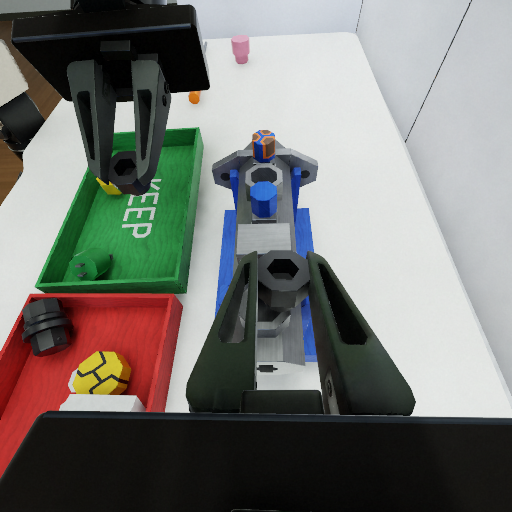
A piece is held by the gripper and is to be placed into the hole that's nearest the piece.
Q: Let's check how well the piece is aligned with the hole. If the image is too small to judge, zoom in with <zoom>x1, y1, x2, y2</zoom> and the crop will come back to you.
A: <zoom>230, 250, 340, 360</zoom>
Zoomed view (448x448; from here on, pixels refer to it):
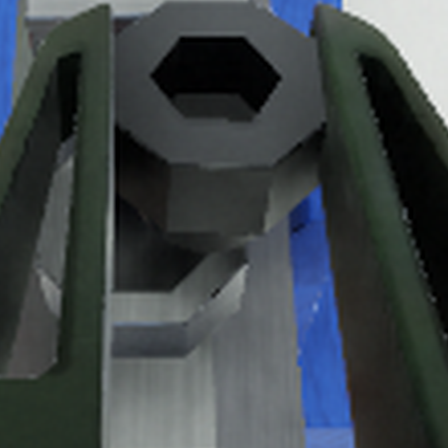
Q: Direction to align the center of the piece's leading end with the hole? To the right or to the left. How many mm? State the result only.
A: left, 7.9 mm
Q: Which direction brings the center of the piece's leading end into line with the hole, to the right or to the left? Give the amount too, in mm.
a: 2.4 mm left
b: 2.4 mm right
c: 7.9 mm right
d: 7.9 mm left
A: d
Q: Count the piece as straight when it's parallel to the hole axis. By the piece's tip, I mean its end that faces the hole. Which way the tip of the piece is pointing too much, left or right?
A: It points too much to the left.
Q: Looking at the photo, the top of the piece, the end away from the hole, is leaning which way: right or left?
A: right
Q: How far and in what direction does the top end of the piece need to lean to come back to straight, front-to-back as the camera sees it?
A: 14.7° toward the camera
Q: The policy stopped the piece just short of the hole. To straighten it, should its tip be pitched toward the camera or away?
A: Its tip should be pitched away from the camera.
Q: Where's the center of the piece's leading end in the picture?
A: (204, 195)
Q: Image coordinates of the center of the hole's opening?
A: (140, 221)
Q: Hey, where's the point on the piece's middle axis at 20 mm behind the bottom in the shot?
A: (215, 83)
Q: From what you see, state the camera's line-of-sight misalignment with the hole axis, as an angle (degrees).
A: 21.6°
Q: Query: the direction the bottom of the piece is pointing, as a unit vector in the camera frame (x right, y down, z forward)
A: [0.00, 0.72, 0.69]
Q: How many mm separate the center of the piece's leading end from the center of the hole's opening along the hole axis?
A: 5.0 mm
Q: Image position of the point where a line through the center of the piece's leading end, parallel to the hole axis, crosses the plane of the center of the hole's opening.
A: (203, 211)
